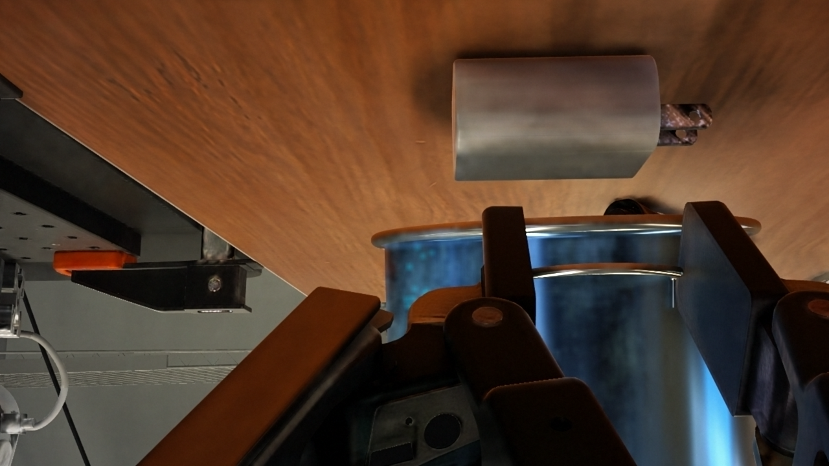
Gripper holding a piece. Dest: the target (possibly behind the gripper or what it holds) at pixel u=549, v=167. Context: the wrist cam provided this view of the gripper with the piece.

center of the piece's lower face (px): (558, 229)
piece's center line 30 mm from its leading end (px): (563, 346)
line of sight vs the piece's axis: 86.7°
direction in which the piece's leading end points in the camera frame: [-0.03, -1.00, 0.06]
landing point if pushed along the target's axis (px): (556, 180)
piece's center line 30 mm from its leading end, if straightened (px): (564, 346)
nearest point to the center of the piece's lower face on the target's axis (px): (551, 218)
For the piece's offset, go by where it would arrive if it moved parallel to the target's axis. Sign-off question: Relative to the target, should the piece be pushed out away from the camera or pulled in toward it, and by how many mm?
In toward the camera, 12 mm
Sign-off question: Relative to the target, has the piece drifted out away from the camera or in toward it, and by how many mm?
Out away from the camera, 12 mm
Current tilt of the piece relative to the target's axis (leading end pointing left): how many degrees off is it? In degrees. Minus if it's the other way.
-0.5
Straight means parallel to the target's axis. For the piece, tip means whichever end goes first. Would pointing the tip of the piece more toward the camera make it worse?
Yes
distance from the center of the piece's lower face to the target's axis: 13 mm
